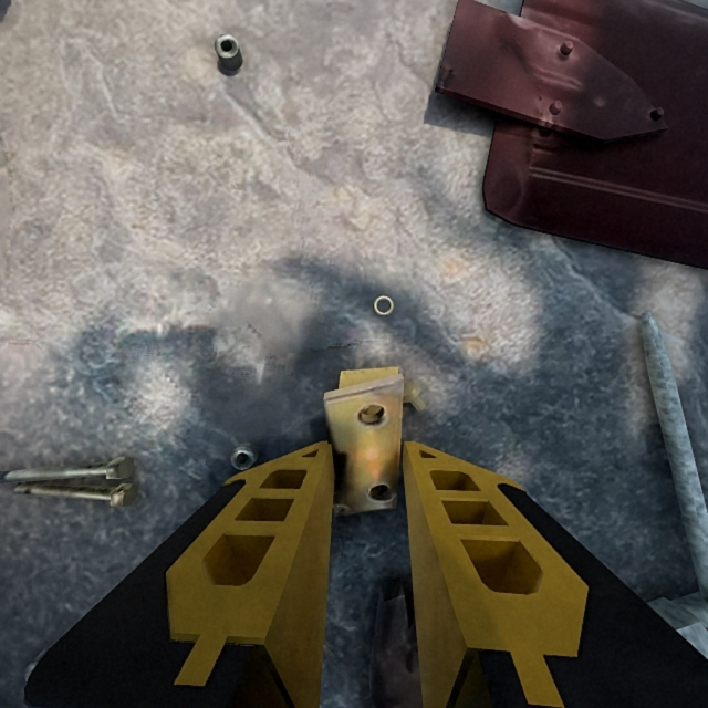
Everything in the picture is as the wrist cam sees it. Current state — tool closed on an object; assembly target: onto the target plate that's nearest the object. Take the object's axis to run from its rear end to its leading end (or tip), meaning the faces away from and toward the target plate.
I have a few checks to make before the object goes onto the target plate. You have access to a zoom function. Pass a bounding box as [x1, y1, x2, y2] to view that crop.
[220, 250, 590, 620]
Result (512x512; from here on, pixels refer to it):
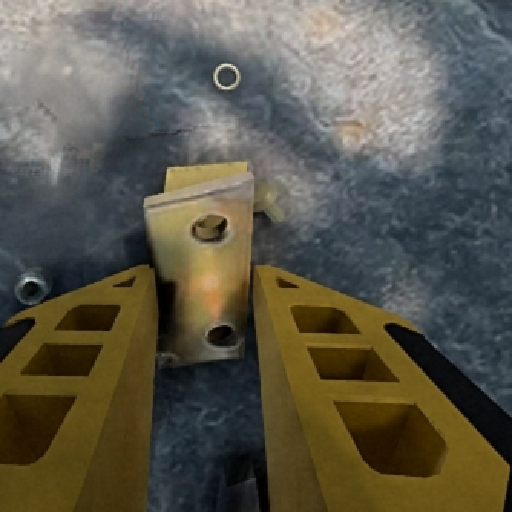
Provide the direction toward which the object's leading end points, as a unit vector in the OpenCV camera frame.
[-0.02, -0.42, 0.91]
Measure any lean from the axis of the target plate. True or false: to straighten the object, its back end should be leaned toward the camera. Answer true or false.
true
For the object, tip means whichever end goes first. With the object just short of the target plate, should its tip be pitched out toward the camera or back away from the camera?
Back away from the camera
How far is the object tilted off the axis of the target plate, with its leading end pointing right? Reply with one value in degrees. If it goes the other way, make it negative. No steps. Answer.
5
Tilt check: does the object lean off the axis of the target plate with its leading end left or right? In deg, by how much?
Right, 5 degrees
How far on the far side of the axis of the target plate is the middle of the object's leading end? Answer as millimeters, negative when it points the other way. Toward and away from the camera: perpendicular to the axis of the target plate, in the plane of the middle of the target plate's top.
-0.4
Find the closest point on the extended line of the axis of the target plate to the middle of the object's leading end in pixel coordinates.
(198, 280)
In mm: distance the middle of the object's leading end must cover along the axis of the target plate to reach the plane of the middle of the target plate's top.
15.3 mm
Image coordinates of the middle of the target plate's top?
(194, 260)
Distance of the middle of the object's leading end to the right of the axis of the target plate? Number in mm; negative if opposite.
0.0
